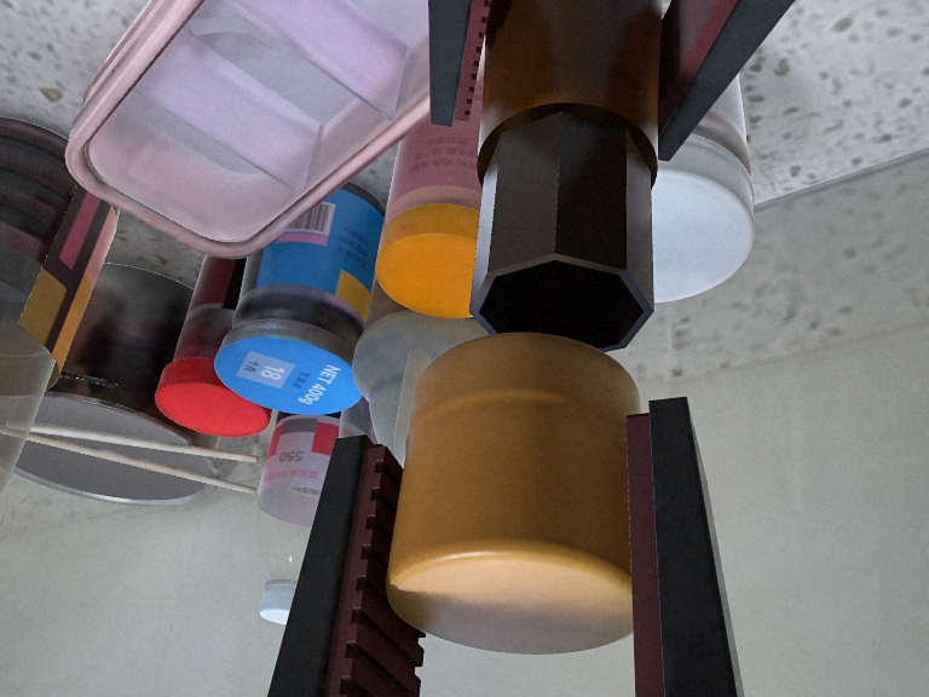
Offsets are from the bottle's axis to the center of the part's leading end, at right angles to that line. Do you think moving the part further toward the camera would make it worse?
No
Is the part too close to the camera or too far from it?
Too far
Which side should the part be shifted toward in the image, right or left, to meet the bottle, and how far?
Right, 4.2 mm
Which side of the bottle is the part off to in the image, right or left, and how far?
Left, 4.2 mm
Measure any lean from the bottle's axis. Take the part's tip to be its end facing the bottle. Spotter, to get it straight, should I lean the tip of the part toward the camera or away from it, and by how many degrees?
Toward the camera, 5.4°
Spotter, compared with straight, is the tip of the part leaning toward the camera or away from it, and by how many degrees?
Away from the camera, 5.4°
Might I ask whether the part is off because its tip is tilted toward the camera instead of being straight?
No
